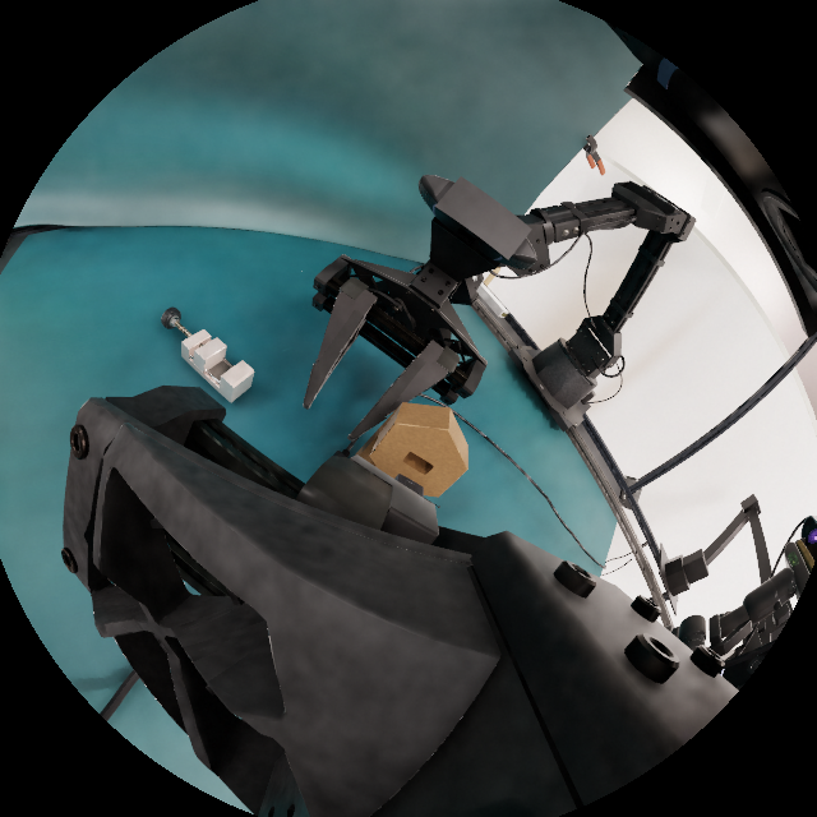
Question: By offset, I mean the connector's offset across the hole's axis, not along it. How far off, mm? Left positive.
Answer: 3.3 mm
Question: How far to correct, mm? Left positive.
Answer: -3.3 mm
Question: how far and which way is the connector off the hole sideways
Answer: 3.3 mm left
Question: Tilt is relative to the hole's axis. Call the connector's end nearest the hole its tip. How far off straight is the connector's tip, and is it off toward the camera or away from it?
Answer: 7.8°, away from the camera
